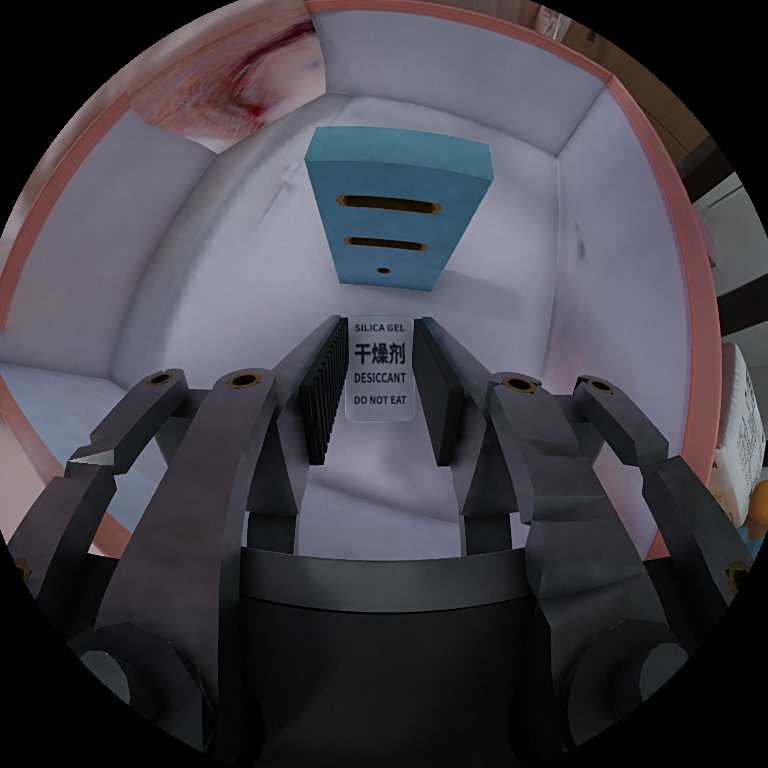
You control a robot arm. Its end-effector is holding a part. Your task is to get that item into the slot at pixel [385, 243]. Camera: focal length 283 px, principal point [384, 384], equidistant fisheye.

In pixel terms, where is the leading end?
[379, 315]
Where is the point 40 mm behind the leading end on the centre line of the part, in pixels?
[380, 408]
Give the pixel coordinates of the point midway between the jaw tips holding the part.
[380, 342]
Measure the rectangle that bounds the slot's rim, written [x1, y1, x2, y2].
[348, 237, 422, 250]
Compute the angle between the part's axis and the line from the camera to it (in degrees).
69 deg
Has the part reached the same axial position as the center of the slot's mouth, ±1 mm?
No
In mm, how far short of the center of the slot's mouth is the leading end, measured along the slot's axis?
26.0 mm
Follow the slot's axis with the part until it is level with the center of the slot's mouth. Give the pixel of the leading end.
[385, 261]
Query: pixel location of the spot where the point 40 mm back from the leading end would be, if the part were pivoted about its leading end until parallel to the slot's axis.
[371, 408]
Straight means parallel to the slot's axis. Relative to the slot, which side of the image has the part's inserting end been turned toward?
Left
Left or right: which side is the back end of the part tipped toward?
Right
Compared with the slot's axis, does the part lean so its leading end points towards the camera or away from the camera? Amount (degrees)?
Away, 4 deg
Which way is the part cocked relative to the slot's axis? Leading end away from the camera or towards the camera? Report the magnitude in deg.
Away, 4 deg
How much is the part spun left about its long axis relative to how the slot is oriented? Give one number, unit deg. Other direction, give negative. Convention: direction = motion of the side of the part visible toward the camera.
0
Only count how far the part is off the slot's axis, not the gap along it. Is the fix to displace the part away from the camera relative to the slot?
No
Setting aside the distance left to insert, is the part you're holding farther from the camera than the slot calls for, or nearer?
Farther
